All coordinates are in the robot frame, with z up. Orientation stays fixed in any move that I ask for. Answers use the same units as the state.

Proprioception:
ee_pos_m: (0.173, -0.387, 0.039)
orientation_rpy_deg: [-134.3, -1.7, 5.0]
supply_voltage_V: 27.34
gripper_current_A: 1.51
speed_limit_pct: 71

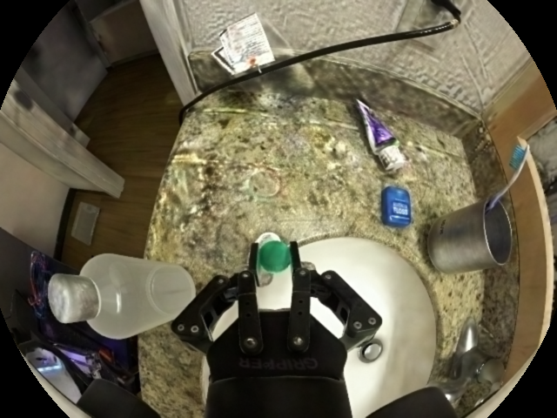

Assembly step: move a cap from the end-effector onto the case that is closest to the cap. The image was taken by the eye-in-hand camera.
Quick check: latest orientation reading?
[-134.3, -1.7, 5.0]
